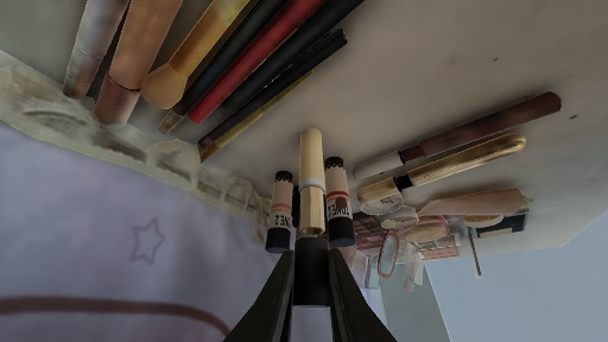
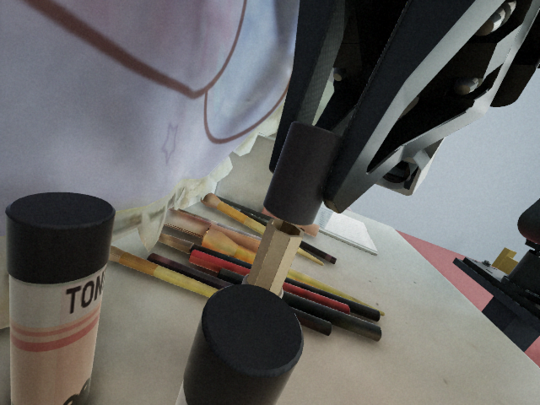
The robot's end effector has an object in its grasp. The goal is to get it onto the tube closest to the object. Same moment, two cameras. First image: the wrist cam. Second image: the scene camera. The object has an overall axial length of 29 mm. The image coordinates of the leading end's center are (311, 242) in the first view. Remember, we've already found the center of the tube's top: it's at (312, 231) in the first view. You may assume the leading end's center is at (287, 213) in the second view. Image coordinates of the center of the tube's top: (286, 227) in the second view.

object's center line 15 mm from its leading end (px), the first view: (311, 272)
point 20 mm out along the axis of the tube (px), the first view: (313, 270)
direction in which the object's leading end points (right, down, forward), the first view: [0.02, -0.79, 0.62]
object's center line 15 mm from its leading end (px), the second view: (303, 173)
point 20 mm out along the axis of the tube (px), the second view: (307, 175)
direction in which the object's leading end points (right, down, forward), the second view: [-0.33, 0.91, 0.27]
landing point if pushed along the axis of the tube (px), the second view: (282, 227)
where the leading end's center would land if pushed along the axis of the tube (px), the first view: (311, 232)
